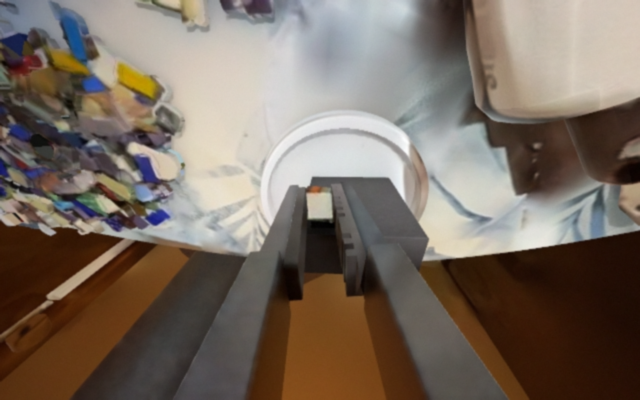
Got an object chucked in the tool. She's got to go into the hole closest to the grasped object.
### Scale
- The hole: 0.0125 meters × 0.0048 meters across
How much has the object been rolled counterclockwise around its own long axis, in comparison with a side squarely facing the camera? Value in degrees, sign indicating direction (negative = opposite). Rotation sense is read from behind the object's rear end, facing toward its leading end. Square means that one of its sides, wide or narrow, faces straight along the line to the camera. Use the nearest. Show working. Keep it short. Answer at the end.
Across its leading end, its midline runs from (307,216) to (334,220)
Square to the camera, that would run from (307,218) to (334,218)
So it's rolled about 14° clockwise
Final answer: -14

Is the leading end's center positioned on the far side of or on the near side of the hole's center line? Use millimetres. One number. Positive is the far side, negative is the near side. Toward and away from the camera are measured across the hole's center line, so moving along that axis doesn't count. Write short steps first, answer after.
Leading end at (320,218), hole at (324,224)
Gap along the axis ≈ 3.7 mm
Pushed straight in, it lands at (320,225)
Its miss has a component of 0.6 px to the near side
Scale that way ≈ 1.32 px/mm
Offset = 0.6 / 1.32 = 0.5 mm
Final answer: -0.5

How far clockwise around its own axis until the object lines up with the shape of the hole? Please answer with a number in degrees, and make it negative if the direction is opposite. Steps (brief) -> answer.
Across its leading end, its midline runs from (307,216) to (334,220)
Matched to the hole, that would run from (307,218) to (334,218)
So it's rolled about 10° clockwise
Final answer: -10

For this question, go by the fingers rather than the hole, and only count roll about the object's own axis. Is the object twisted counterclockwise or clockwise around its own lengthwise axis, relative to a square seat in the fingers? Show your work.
Across its leading end, its midline runs from (307,216) to (334,220)
Square in the fingers, that would run from (307,218) to (334,218)
So it's rolled about 16° clockwise
Final answer: clockwise

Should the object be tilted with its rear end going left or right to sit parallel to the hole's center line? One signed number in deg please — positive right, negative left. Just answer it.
0

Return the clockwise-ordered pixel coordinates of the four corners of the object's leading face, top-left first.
(309,214), (334,217), (333,222), (306,219)

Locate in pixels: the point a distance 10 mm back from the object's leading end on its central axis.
(320,198)

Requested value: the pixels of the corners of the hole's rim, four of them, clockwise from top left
(311,221), (338,222), (338,228), (310,227)

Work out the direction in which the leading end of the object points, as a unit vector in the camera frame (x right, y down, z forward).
[0.01, 0.88, 0.48]

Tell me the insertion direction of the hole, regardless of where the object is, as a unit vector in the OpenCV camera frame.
[0.01, 0.88, 0.48]

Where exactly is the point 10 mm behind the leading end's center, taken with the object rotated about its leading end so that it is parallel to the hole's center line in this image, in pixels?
(320,198)

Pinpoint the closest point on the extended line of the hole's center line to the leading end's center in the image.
(324,217)
